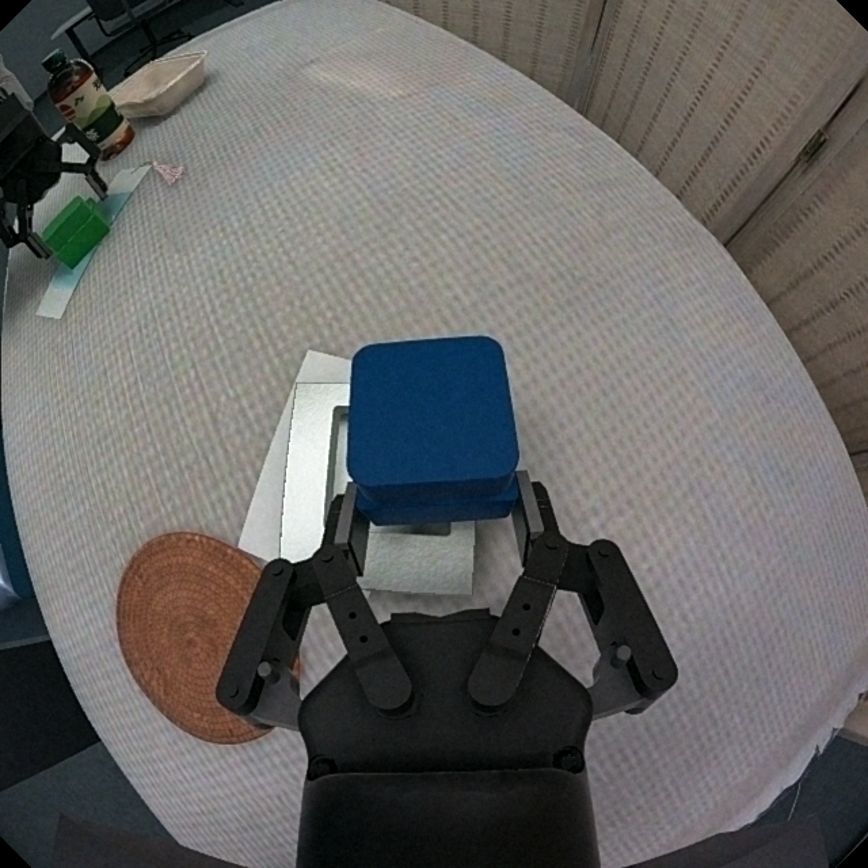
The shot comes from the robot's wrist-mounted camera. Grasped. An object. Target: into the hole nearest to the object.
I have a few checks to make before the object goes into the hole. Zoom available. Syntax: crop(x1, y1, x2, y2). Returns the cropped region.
crop(240, 240, 600, 600)
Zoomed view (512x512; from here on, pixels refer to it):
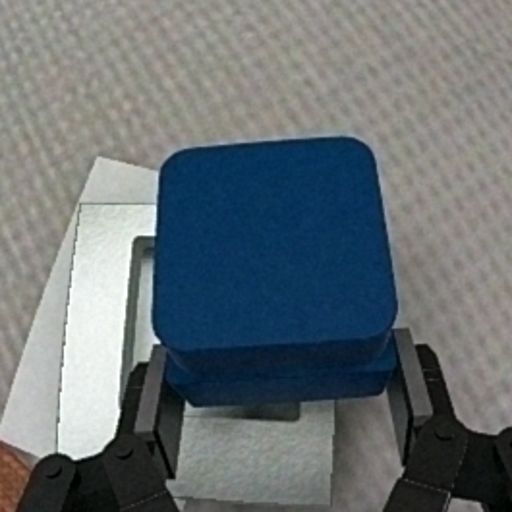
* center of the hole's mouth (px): x=212, y=326
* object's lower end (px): x=280, y=310
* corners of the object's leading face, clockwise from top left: x=189, y=235, x=363, y=223, x=384, y=395, x=188, y=407
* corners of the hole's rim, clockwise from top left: x=132, y=235, x=308, y=241, x=300, y=423, x=117, y=411
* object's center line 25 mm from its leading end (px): x=276, y=280
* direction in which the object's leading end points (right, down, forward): [0.06, 0.42, 0.91]
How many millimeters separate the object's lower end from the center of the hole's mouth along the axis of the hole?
Unclear from nearly end-on: about 5 to 28 mm. A look from the side would settle it.
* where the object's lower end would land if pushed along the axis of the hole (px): x=281, y=318
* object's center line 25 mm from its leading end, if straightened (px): x=279, y=298
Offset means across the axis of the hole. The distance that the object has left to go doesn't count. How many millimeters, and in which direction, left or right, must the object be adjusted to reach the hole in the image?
26 mm, left
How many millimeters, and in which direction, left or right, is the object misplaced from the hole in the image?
26 mm, right
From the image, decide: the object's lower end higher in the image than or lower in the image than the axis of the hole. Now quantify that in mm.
3 mm higher
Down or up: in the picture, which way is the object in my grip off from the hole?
up
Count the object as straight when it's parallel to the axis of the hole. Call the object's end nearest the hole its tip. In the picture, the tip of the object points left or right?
right
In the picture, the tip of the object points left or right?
right
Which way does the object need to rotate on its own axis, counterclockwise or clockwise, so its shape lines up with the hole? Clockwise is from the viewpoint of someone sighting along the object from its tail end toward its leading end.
clockwise
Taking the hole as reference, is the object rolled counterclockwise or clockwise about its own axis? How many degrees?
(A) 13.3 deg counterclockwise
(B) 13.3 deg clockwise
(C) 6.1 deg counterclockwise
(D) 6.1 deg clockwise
C
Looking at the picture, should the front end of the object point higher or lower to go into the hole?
higher
